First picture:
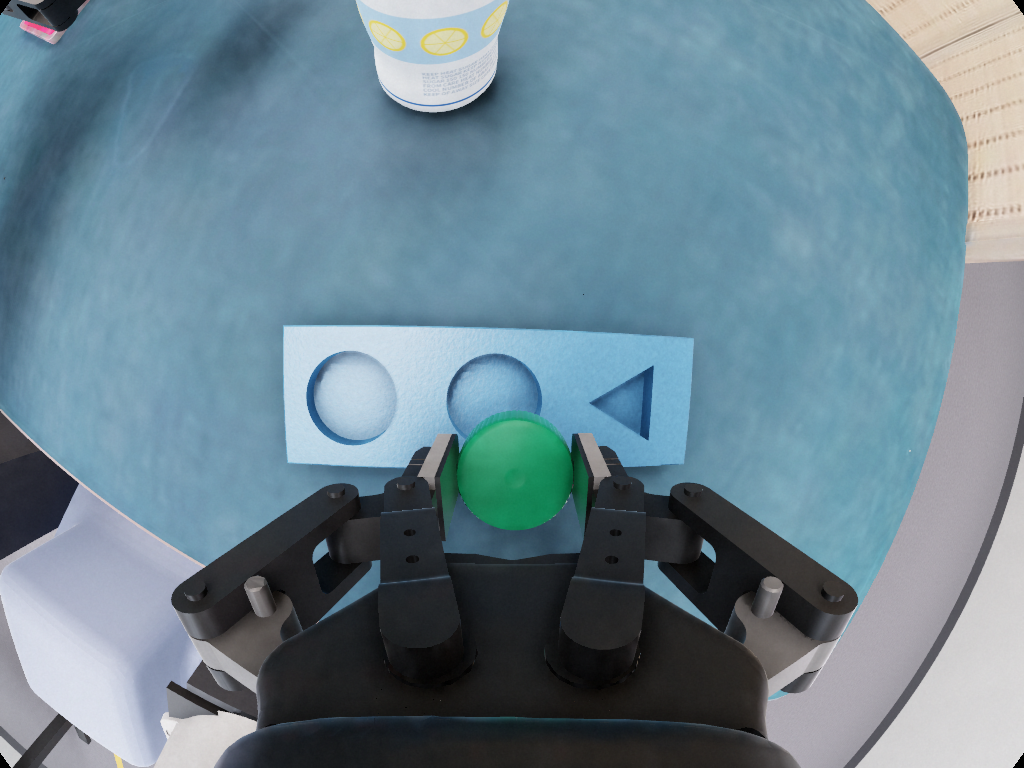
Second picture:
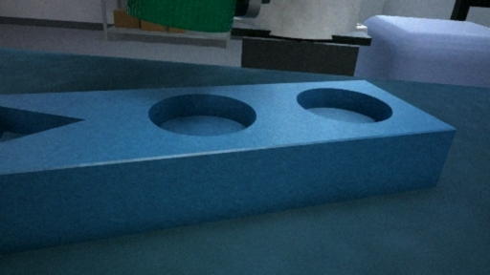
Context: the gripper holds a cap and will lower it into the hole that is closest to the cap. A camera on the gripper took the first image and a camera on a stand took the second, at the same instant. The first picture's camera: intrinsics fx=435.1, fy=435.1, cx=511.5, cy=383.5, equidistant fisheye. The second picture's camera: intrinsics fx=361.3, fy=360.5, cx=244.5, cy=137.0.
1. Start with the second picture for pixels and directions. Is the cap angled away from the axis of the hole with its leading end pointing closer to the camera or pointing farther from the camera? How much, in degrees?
1° closer
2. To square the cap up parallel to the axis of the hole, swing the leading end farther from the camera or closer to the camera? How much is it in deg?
1° farther
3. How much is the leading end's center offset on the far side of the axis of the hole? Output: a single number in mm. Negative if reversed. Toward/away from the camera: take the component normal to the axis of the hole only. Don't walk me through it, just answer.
17.9
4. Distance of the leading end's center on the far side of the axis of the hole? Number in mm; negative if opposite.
17.9
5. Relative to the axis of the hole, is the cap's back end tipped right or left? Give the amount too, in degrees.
7° right
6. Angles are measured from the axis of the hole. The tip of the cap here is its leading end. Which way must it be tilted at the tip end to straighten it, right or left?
right
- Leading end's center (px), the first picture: (515, 464)
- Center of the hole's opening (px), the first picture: (494, 401)
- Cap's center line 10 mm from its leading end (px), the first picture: (515, 472)
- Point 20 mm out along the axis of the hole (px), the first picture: (498, 408)
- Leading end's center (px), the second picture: (180, 19)
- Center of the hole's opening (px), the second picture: (203, 112)
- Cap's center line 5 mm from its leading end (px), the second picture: (181, 6)
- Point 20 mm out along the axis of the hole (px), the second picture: (203, 63)
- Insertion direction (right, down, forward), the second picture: [-0.06, 0.89, 0.45]
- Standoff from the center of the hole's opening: 32.5 mm
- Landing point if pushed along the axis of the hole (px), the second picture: (181, 96)
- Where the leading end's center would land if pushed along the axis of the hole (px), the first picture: (505, 444)
